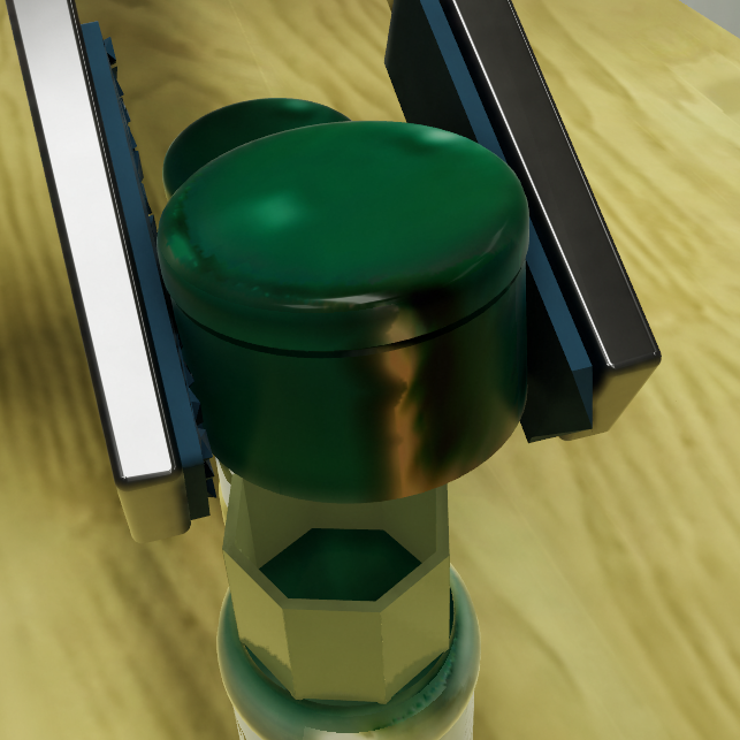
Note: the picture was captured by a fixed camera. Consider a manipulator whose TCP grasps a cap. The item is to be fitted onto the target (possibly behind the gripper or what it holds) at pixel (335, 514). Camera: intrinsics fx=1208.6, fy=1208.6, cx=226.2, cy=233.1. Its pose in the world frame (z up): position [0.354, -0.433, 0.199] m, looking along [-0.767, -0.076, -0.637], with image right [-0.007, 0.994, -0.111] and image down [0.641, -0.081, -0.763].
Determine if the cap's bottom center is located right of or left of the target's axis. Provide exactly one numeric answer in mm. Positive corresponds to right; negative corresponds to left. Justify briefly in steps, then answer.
Bottom at (357, 389), target at (335, 514)
Gap along the axis ≈ 27.1 mm
Pushed straight on, it lands at (367, 545)
Its miss has a component of 29.3 px right
Scale that way ≈ 8.36 px/mm
Offset = 29.3 / 8.36 = 3.5 mm
Answer: +3.5
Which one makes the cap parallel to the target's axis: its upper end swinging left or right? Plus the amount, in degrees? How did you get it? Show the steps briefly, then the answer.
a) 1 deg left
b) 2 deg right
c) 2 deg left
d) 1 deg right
Bottom at (357, 389)
20 mm back along its center line: (339, 225)
If it were straight, that would be at (348, 243)
The difference has a component of 7.3 px left
At about 10.6 px/mm, that's 7.3 / 10.6 = 0.7 mm
Its upper end leans asin(0.7 / 20) = 2° that way, so its bottom points right
Answer: b
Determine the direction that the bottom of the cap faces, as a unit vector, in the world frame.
[0.15, 0.03, -0.99]
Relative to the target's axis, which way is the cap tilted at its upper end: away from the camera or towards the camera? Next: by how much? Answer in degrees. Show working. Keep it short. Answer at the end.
Bottom at (357, 389)
20 mm back along its center line: (339, 225)
If it were straight, that would be at (348, 243)
The difference has a component of 20.4 px away from the camera
At about 6.81 px/mm, that's 20.4 / 6.81 = 3.0 mm
Its upper end leans asin(3.0 / 20) = 9° that way, so its bottom points towards the camera
Answer: Away, 9 deg
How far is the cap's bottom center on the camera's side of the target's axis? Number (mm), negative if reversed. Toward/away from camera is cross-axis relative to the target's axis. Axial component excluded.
+4.7
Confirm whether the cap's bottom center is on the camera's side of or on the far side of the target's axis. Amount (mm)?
Camera's side, 4.7 mm
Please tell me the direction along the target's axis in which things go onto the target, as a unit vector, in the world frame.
[0.00, 0.00, -1.00]
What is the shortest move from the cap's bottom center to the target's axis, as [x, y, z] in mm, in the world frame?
[-4.7, -3.5, 0.0]
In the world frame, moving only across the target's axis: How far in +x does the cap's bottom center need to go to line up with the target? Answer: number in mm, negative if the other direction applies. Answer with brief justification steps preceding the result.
Move right ≈ -3.5 mm, along [0.01, 1.00, 0.00]
Move away from the camera ≈ 4.7 mm, along [-1.00, 0.01, 0.00]
x: -3.5 × 0.01 + 4.7 × -1.0 = -4.7 mm
Answer: -4.7
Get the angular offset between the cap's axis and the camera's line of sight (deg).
51 deg
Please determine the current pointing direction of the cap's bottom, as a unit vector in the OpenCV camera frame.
[0.14, 0.85, 0.51]
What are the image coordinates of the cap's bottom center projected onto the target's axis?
(322, 358)
